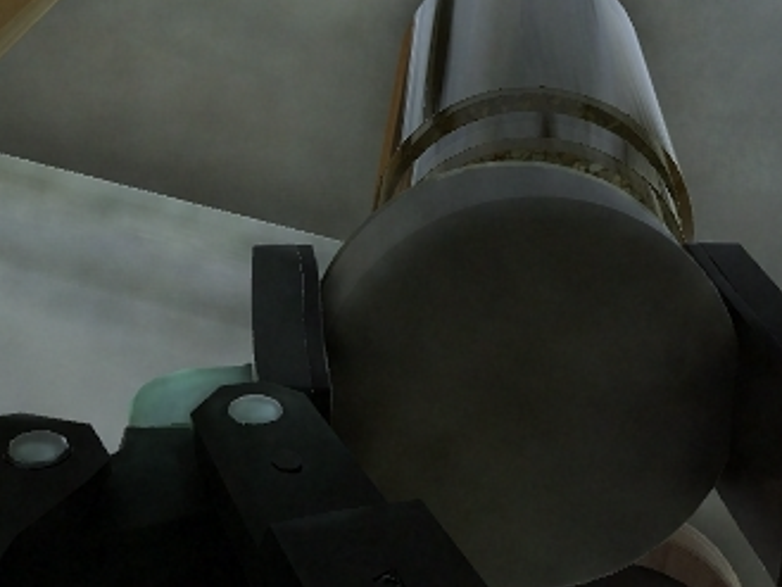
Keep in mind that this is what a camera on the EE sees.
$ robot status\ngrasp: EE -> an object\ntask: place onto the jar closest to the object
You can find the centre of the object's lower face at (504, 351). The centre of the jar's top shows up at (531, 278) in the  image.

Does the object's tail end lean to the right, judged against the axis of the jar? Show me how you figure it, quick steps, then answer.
Leading end at (504, 351)
10 mm back along its center line: (522, 390)
If it were straight, that would be at (505, 399)
The difference has a component of 17.9 px to the right
At about 9.64 px/mm, that's 17.9 / 9.64 = 1.9 mm
Its tail end leans asin(1.9 / 10) = 11° that way, so its leading end points to the left
So: Yes
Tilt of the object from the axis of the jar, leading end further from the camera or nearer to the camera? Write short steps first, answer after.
Leading end at (504, 351)
10 mm back along its center line: (522, 390)
If it were straight, that would be at (505, 399)
The difference has a component of 8.5 px nearer to the camera
At about 8.19 px/mm, that's 8.5 / 8.19 = 1.0 mm
Its tail end leans asin(1.0 / 10) = 6° that way, so its leading end points further from the camera
So: Further
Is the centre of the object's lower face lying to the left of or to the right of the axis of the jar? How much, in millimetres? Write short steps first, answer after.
Leading end at (504, 351), jar at (531, 278)
Gap along the axis ≈ 24.4 mm
Pushed straight on, it lands at (502, 255)
Its miss has a component of 28.4 px to the left
Scale that way ≈ 7.92 px/mm
Offset = 28.4 / 7.92 = 3.6 mm
So: Left, 3.6 mm
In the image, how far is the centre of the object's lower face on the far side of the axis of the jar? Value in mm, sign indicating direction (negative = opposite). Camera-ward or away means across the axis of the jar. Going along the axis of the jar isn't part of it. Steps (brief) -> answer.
Leading end at (504, 351), jar at (531, 278)
Gap along the axis ≈ 24.4 mm
Pushed straight on, it lands at (502, 255)
Its miss has a component of 23.0 px nearer to the camera
Scale that way ≈ 6.97 px/mm
Offset = 23.0 / 6.97 = 3.3 mm
So: -3.3
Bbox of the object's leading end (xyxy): [303, 158, 704, 532]
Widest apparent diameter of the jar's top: 313 px
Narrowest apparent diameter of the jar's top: 269 px
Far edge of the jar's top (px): (536, 410)
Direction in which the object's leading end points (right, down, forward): [0.01, -0.23, 0.97]
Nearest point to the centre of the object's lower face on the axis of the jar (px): (537, 377)
